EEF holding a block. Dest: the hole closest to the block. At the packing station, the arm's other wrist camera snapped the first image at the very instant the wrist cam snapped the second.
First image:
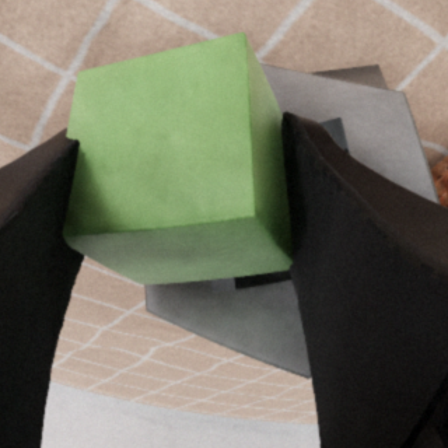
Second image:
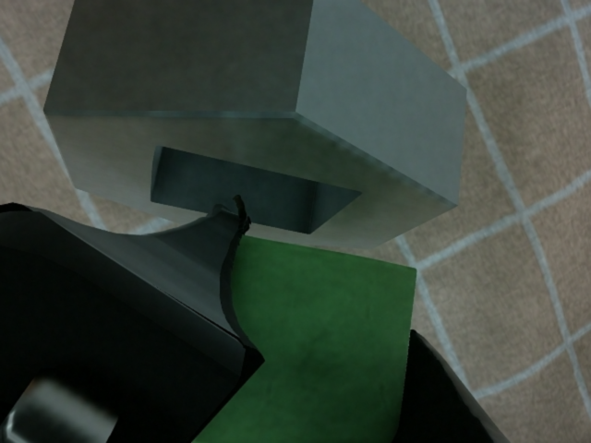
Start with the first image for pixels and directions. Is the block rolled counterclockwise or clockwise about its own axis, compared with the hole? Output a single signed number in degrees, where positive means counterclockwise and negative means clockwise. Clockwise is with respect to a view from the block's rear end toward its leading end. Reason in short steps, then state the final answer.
Across its leading end, its midline runs from (144, 214) to (295, 192)
Matched to the hole, that would run from (144, 219) to (294, 188)
So it's rolled about 3° clockwise
Answer: -3
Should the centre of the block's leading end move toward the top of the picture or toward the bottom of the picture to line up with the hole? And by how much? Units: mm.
up, 1.6 mm
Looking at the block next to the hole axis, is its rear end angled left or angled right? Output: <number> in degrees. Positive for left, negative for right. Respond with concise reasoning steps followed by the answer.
Leading end at (216, 205)
30 mm back along its center line: (158, 143)
If it were straight, that would be at (161, 155)
The difference has a component of 4.0 px left
At about 5.48 px/mm, that's 4.0 / 5.48 = 0.7 mm
Its rear end leans asin(0.7 / 30) = 1° that way, so its leading end points right
Answer: 1
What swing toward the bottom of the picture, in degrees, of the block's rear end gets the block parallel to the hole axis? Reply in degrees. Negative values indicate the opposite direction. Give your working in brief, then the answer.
Leading end at (216, 205)
30 mm back along its center line: (158, 143)
If it were straight, that would be at (161, 155)
The difference has a component of 12.6 px toward the top of the picture
At about 5.46 px/mm, that's 12.6 / 5.46 = 2.3 mm
Its rear end leans asin(2.3 / 30) = 4° that way, so its leading end points toward the bottom of the picture
Answer: 4
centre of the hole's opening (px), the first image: (280, 204)
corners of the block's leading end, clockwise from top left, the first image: (148, 150), (287, 124), (303, 270), (141, 286)
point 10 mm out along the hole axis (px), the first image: (270, 192)
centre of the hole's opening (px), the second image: (244, 197)
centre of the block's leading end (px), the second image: (298, 254)
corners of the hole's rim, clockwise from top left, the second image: (152, 144), (364, 192), (309, 234), (150, 201)
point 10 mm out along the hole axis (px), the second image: (236, 246)
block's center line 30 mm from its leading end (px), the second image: (274, 412)
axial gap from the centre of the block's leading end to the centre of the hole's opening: 9.2 mm
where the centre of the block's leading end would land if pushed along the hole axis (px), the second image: (305, 210)
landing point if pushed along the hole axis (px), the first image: (228, 216)
